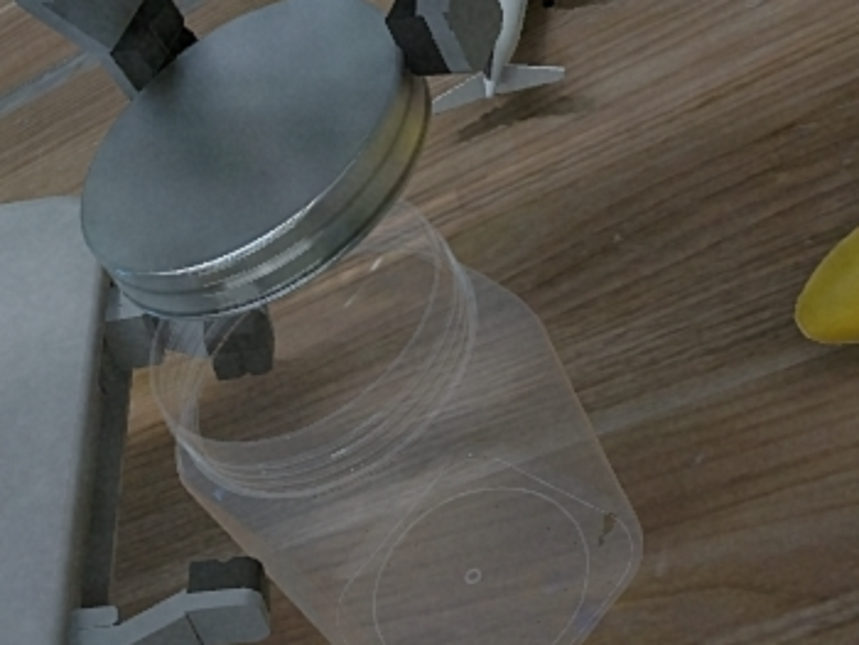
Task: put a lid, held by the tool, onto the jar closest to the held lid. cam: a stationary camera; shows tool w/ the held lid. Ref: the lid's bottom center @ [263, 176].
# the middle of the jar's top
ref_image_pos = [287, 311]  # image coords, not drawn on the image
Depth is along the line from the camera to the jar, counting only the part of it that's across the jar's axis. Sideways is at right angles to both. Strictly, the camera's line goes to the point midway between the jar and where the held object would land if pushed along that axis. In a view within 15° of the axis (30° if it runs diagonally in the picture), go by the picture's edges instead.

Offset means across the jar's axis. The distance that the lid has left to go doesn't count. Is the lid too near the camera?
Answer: No
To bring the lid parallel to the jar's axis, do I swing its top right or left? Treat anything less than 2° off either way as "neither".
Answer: neither
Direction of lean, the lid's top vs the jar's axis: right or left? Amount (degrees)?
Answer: left, 1.3°
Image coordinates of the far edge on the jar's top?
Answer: [235, 229]
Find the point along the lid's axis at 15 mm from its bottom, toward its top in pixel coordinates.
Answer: [230, 128]
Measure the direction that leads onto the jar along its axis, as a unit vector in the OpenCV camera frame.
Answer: [0.46, 0.49, 0.74]
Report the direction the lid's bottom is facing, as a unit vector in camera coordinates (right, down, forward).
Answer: [0.48, 0.48, 0.73]
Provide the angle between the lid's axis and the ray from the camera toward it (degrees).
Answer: 56.6°
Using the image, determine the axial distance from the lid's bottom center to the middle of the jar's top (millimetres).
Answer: 20.4 mm
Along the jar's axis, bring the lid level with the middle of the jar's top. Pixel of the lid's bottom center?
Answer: [302, 238]
